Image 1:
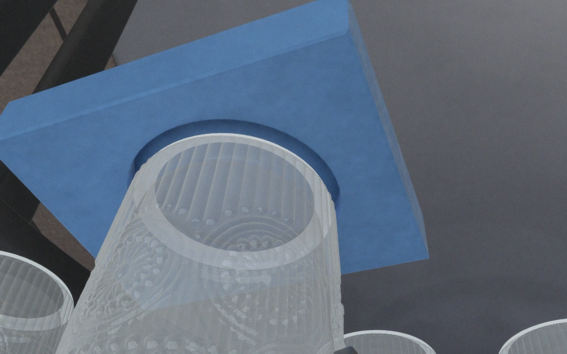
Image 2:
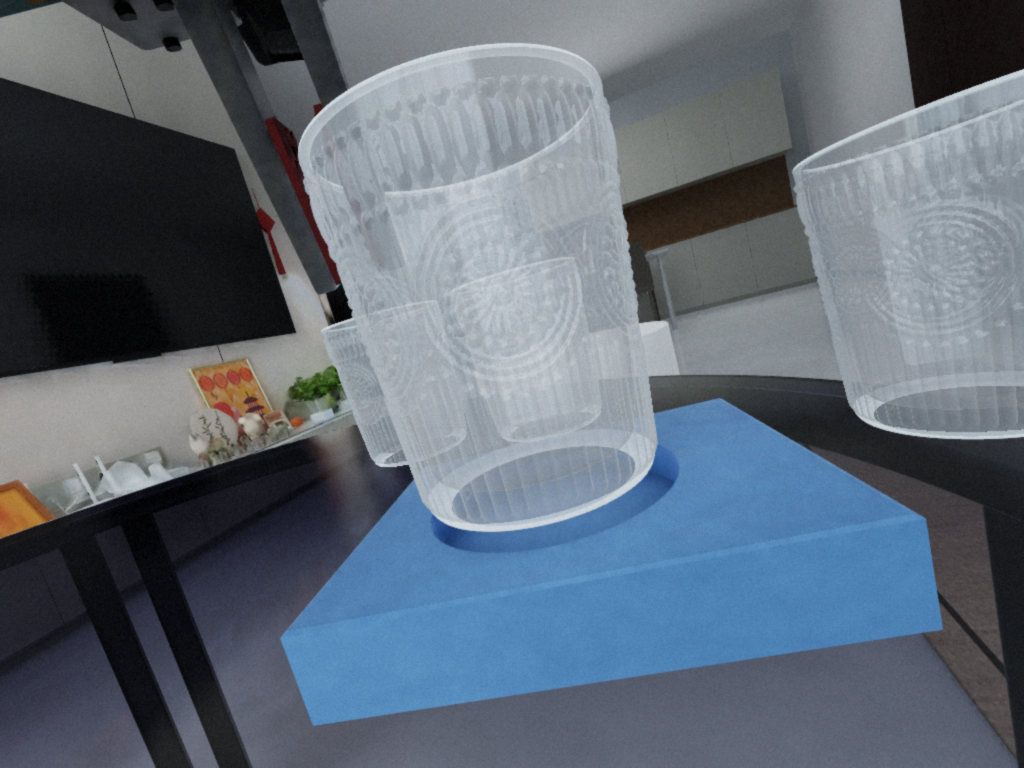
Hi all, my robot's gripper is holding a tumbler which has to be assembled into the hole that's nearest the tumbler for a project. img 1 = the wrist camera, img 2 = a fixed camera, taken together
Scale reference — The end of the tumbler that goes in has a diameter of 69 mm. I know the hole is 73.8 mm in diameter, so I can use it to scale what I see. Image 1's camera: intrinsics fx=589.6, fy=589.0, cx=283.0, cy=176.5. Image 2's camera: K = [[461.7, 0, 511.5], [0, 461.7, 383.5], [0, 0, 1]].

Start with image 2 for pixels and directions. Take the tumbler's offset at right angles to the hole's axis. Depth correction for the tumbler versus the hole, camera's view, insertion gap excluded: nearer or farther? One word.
farther

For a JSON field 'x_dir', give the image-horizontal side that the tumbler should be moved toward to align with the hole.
right

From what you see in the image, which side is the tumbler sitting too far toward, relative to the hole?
The left

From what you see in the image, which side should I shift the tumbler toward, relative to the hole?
The right
